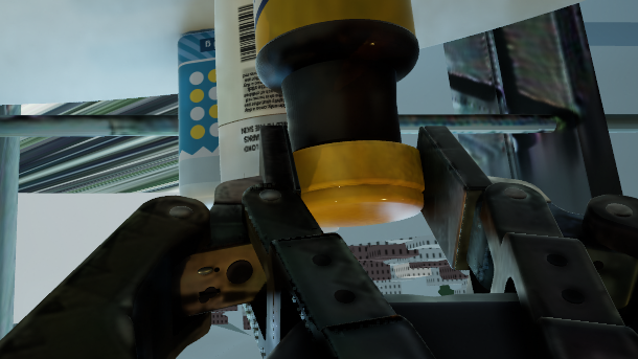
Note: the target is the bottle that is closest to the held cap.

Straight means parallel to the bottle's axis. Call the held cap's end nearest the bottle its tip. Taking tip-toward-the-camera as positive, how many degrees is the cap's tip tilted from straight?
-2.2 degrees
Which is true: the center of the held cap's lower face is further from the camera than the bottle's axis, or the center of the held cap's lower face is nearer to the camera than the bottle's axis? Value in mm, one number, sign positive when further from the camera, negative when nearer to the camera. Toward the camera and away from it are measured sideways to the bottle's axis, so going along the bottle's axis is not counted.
-2
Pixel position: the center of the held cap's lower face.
(347, 162)
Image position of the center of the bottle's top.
(345, 153)
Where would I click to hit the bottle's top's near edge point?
(344, 138)
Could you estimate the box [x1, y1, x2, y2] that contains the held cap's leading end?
[275, 140, 420, 179]
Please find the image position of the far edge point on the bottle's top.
(346, 165)
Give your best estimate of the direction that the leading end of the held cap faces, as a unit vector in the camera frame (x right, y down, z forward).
[-0.04, -0.95, 0.30]
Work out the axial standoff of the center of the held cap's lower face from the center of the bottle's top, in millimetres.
3 mm
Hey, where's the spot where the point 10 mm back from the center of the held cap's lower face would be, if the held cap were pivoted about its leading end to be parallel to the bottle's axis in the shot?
(350, 197)
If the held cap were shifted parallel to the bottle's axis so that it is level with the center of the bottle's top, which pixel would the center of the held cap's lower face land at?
(346, 151)
